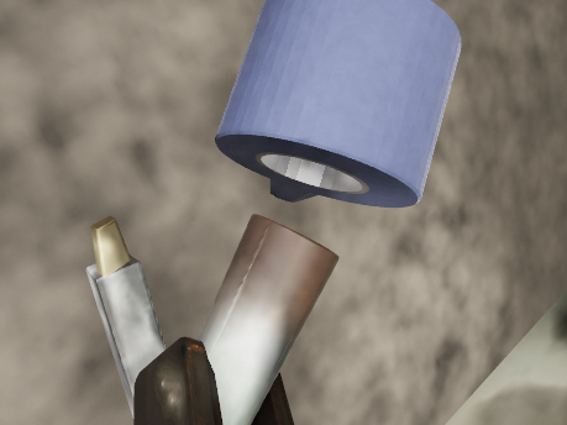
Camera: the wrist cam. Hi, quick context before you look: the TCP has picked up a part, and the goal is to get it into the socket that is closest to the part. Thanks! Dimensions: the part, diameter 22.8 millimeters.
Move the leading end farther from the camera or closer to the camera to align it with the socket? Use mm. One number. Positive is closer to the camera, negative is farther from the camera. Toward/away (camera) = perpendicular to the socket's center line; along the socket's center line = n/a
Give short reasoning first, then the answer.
Leading end at (295, 234), socket at (309, 174)
Gap along the axis ≈ 15.5 mm
Pushed straight in, it lands at (313, 174)
Its miss has a component of 1.2 px closer to the camera
Scale that way ≈ 0.88 px/mm
Offset = 1.2 / 0.88 = 1.4 mm
=> -1.4
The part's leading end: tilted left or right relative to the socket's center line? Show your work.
Leading end at (295, 234)
30 mm back along its center line: (238, 350)
If it were straight, that would be at (256, 360)
The difference has a component of 20.0 px left
At about 4.47 px/mm, that's 20.0 / 4.47 = 4.5 mm
Its rear end leans asin(4.5 / 30) = 9° that way, so its leading end points right
=> Right
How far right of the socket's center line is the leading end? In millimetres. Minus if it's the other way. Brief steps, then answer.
Leading end at (295, 234), socket at (309, 174)
Gap along the axis ≈ 15.5 mm
Pushed straight in, it lands at (313, 174)
Its miss has a component of 3.8 px right
Scale that way ≈ 4.17 px/mm
Offset = 3.8 / 4.17 = 0.9 mm
=> 0.9
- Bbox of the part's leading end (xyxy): [252, 212, 340, 257]
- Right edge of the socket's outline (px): (362, 189)
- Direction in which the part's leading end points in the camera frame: [0.46, -0.88, 0.11]
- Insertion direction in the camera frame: [0.33, -0.93, 0.16]
